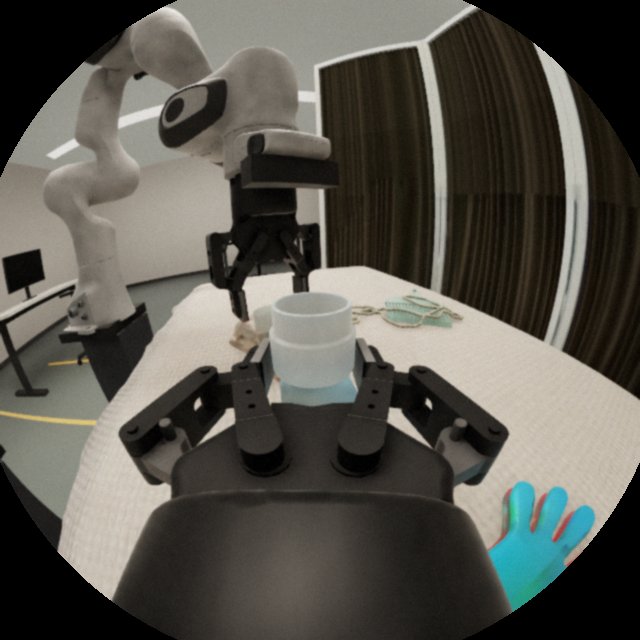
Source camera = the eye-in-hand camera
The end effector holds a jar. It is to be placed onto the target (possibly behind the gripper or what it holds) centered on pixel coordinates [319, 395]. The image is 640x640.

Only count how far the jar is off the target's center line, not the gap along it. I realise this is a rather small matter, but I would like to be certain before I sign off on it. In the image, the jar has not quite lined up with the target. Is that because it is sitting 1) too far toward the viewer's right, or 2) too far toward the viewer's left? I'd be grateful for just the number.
2
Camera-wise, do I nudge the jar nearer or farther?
nearer
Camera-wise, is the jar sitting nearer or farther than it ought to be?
farther
